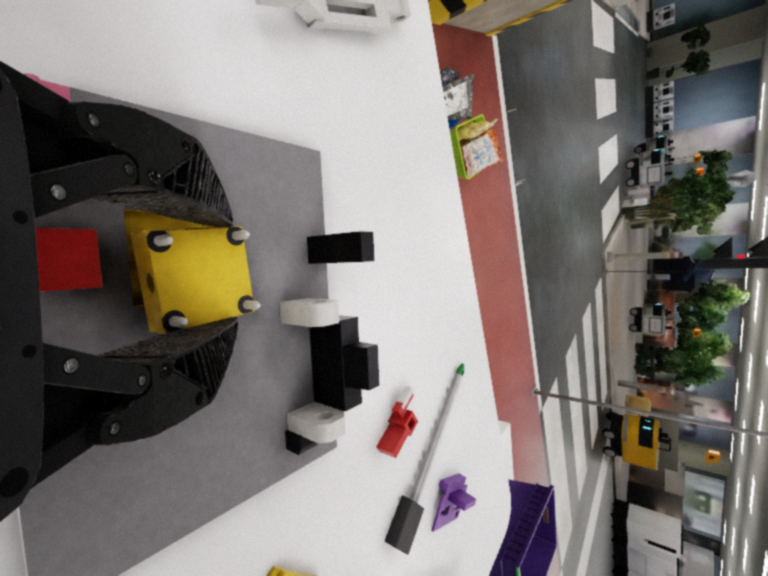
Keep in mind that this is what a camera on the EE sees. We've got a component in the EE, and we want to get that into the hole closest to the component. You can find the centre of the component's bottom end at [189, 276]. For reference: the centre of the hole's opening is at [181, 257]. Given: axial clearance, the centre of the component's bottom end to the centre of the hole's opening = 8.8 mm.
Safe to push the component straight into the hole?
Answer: No. Roll the component 4° clockwise, as seen from its back end. Move the component 10.1 mm toward the top of the picture. Then slide it straight in.

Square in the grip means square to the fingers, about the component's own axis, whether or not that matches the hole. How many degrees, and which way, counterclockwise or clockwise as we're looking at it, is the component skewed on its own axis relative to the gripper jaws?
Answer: 7 degrees counterclockwise
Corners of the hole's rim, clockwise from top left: [122, 207], [221, 214], [228, 297], [133, 308]
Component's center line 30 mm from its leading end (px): [218, 275]
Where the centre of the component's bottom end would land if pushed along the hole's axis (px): [181, 276]
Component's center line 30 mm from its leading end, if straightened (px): [217, 276]
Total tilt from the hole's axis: 1°
